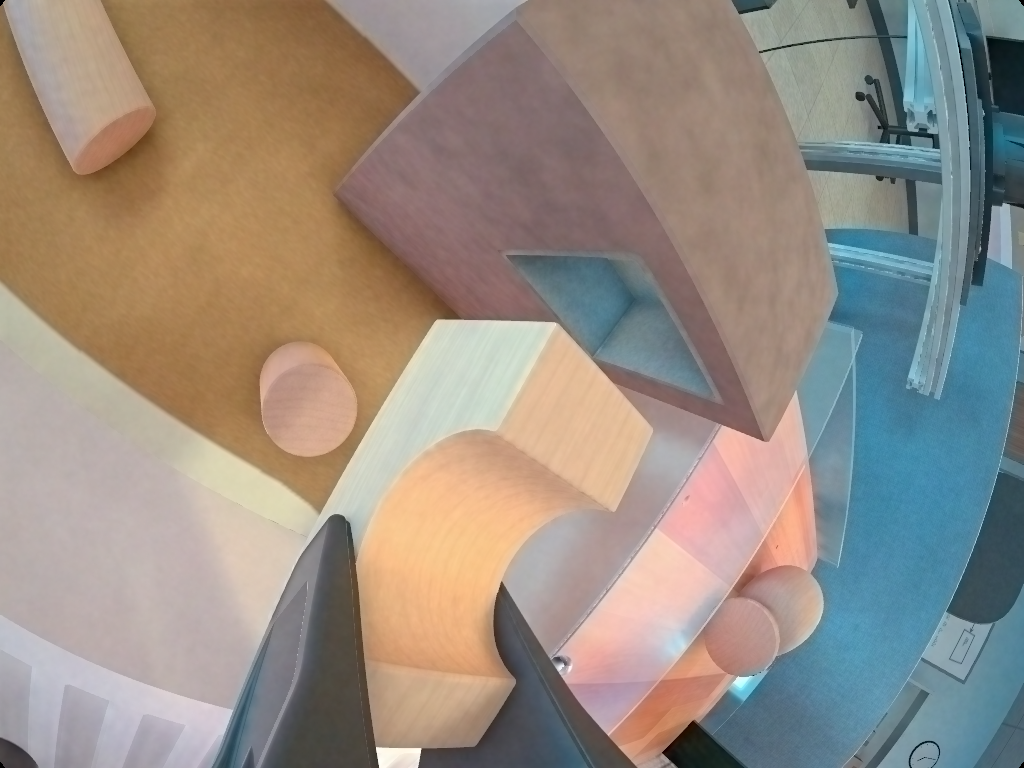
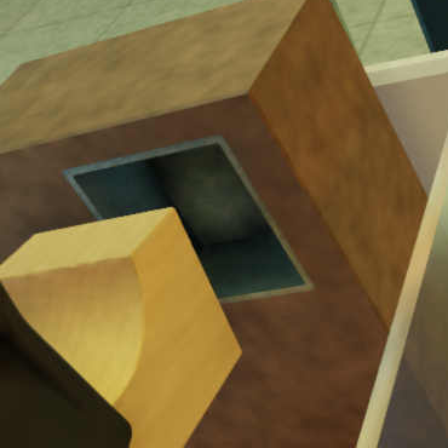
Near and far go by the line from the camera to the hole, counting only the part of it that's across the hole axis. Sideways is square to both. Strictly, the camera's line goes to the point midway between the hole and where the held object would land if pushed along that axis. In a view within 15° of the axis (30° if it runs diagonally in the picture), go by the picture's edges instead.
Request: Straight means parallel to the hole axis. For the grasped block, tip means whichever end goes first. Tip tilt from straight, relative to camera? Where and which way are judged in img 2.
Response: 9° away from the camera.

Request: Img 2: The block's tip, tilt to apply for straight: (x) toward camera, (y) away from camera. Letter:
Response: x

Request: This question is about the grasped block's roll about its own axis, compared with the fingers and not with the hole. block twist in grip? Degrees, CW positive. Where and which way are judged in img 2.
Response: +5°

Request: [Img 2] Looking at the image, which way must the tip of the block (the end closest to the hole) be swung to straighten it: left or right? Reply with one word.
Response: left

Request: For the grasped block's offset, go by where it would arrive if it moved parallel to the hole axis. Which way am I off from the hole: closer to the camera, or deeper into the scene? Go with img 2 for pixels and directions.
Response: Deeper into the scene.

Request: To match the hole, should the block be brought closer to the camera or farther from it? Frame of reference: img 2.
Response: Closer

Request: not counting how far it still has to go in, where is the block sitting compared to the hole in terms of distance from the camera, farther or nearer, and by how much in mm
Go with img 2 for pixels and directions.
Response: farther, 4 mm

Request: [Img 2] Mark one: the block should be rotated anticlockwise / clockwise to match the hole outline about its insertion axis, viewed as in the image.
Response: anticlockwise

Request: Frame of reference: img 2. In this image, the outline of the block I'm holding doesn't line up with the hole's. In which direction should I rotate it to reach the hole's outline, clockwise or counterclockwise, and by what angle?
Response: Counterclockwise, 2°.

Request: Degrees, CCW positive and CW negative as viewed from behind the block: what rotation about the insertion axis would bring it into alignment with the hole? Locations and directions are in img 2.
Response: 2°

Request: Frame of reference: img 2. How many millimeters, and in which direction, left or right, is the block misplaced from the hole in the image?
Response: 2 mm, left

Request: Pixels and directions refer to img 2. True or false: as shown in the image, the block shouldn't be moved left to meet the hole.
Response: True

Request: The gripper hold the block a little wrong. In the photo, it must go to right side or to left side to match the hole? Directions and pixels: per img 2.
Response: Right side
